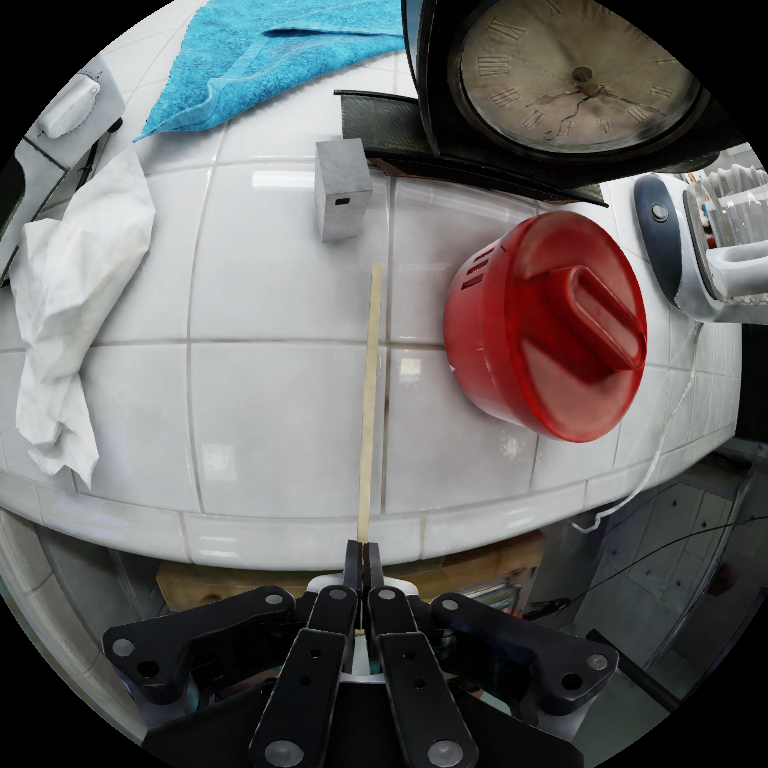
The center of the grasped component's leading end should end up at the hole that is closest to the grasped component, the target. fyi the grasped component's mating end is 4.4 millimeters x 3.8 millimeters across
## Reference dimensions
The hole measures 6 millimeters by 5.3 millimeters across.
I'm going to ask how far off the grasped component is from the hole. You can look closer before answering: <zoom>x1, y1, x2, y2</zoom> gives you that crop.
<zoom>250, 140, 460, 350</zoom>
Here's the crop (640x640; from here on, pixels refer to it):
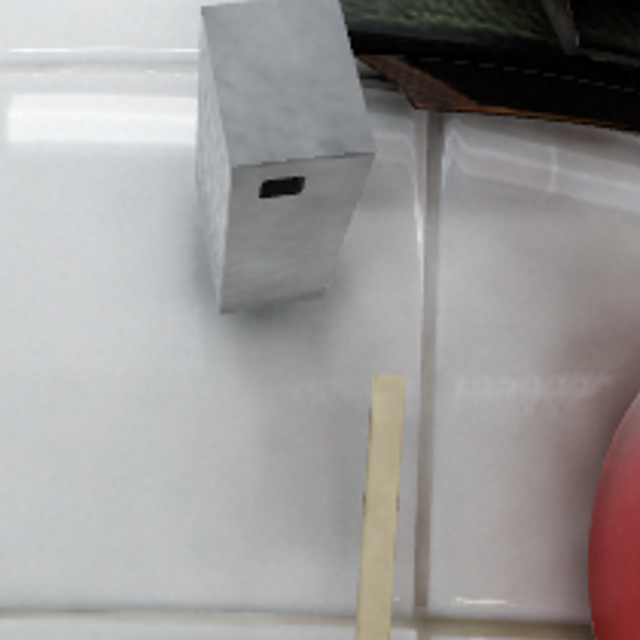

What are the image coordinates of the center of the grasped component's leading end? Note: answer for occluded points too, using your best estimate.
(389, 378)

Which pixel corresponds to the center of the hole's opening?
(282, 187)

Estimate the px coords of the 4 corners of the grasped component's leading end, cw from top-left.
(372, 372), (406, 374), (405, 384), (373, 382)

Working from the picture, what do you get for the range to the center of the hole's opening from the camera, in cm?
13.0 cm

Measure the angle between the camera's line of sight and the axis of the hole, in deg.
62°

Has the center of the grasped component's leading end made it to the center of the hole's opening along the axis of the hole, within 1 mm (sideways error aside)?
No

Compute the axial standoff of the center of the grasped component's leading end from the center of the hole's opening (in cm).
2.86 cm

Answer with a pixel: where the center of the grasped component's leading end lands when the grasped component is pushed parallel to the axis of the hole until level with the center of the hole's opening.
(348, 196)

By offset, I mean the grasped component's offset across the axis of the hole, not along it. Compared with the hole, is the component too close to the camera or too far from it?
Too far

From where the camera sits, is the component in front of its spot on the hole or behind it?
behind

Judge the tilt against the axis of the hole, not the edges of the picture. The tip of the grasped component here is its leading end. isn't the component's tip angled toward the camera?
no

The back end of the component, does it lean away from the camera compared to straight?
No

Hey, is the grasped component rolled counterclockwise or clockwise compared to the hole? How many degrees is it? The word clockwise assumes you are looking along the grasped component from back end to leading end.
Hard to tell from this view: somewhere between 9° clockwise and 34° counterclockwise. I'd look again from closer, or from another side.

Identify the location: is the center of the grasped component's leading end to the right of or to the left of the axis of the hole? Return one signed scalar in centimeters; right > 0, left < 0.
0.86

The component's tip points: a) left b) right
b

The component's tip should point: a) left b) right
a

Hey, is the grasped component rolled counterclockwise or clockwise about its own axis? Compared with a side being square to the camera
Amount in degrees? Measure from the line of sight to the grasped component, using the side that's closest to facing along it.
Can't tell exactly from this view: somewhere between 9° clockwise and 34° counterclockwise. A closer look or another angle would help.
